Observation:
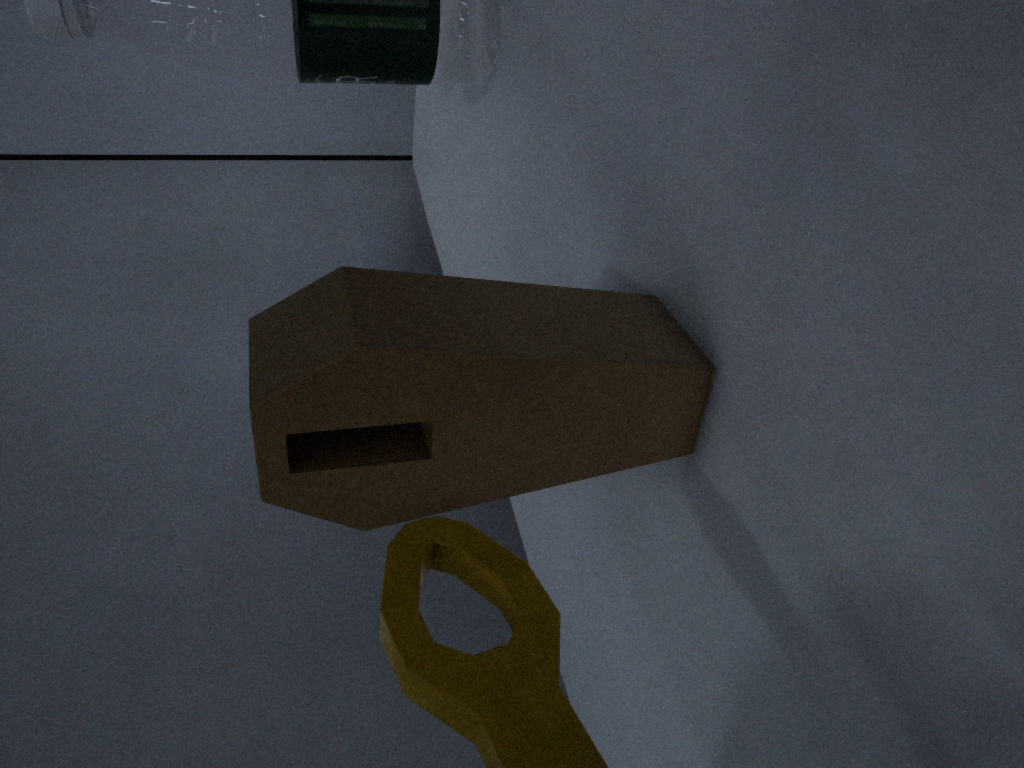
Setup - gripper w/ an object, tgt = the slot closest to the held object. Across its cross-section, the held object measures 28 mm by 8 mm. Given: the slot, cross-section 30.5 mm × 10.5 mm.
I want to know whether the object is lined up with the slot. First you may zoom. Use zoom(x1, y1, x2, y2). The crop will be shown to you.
zoom(80, 190, 620, 730)
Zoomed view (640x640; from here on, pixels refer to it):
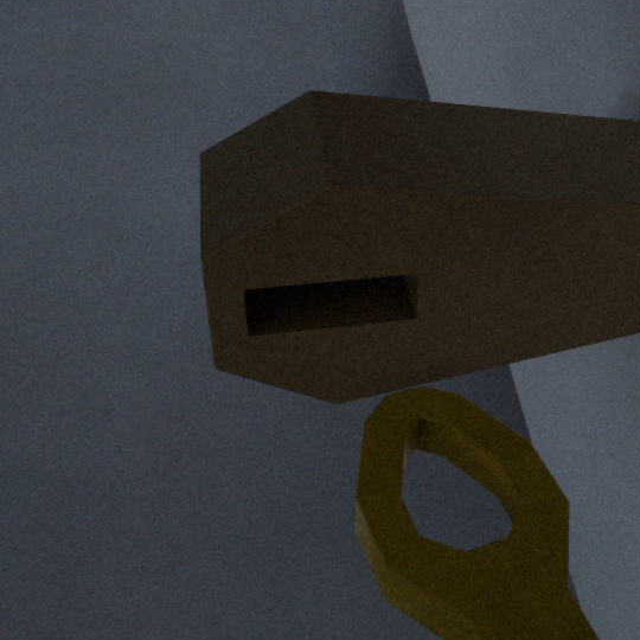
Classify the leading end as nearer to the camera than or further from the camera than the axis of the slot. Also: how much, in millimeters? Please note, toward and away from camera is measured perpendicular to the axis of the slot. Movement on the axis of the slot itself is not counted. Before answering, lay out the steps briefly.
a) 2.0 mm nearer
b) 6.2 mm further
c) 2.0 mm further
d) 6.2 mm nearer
Leading end at [402, 406], slot at [333, 304]
Gap along the axis ≈ 26.7 mm
Pushed straight in, it lands at [378, 304]
Its miss has a component of 8.8 px further from the camera
Scale that way ≈ 4.31 px/mm
Offset = 8.8 / 4.31 = 2.0 mm
Final answer: c
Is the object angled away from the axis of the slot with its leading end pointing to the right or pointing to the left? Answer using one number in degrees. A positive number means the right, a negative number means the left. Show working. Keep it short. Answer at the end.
Leading end at [402, 406]
30 mm back along its center line: [482, 555]
If it were straight, that would be at [439, 560]
The difference has a component of 44.5 px to the right
At about 7.3 px/mm, that's 44.5 / 7.3 = 6.1 mm
Its back end leans asin(6.1 / 30) = 12° that way, so its leading end points to the left
Final answer: -12
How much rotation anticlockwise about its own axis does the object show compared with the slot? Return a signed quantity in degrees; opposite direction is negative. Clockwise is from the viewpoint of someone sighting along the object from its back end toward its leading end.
-1
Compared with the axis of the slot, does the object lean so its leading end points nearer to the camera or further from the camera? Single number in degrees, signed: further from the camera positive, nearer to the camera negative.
-5
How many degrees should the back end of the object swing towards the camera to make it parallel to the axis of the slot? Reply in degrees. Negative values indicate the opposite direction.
5
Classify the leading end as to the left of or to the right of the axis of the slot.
right
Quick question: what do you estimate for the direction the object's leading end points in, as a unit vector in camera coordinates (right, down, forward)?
[-0.45, -0.57, 0.69]
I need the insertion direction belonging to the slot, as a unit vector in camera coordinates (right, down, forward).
[-0.25, -0.56, 0.79]
